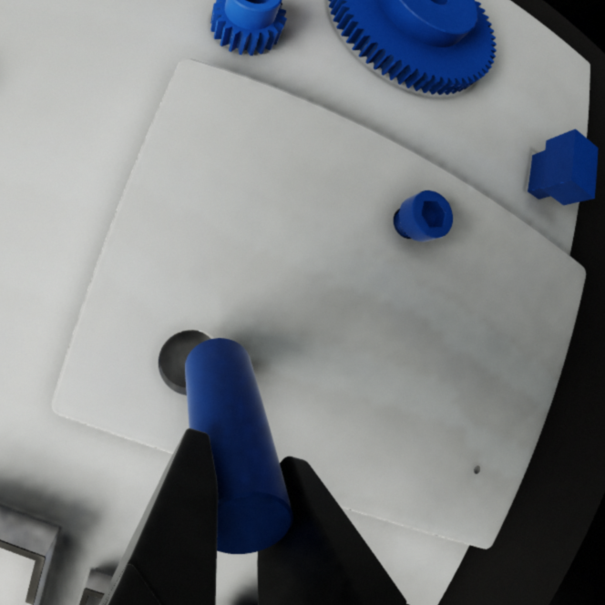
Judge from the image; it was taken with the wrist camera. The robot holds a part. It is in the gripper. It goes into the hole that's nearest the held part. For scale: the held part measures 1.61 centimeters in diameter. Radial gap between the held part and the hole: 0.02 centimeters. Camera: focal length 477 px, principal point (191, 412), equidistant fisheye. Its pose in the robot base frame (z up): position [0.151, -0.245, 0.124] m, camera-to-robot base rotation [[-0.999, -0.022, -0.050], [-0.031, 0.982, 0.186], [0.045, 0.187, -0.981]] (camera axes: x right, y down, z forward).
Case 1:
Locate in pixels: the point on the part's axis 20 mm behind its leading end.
(226, 416)
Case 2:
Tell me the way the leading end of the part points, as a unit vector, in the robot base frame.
[0.02, -0.45, -0.89]
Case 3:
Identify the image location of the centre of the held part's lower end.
(217, 366)
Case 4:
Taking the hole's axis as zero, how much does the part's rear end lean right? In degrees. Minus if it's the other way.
0
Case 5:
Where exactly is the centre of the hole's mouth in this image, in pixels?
(191, 362)
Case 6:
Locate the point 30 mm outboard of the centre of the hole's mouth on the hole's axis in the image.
(198, 375)
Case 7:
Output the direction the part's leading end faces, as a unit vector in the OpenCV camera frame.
[-0.05, -0.61, 0.79]
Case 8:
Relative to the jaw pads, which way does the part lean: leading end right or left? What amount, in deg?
1° left
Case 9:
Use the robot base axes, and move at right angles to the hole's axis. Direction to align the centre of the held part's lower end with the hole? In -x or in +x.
+x
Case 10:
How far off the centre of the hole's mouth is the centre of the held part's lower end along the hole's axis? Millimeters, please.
Can't tell exactly when looking along the axis: probably 0 to 13 mm. A side view would settle it.
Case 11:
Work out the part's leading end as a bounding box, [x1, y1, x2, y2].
[184, 337, 250, 393]
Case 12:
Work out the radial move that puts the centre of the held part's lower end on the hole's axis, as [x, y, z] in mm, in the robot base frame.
[6.1, -0.1, 0.0]
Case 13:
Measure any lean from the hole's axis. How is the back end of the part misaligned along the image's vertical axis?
Tilted down
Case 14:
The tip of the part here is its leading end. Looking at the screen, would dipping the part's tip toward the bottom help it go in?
Yes
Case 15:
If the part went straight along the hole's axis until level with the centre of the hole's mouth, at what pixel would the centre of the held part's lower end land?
(215, 363)
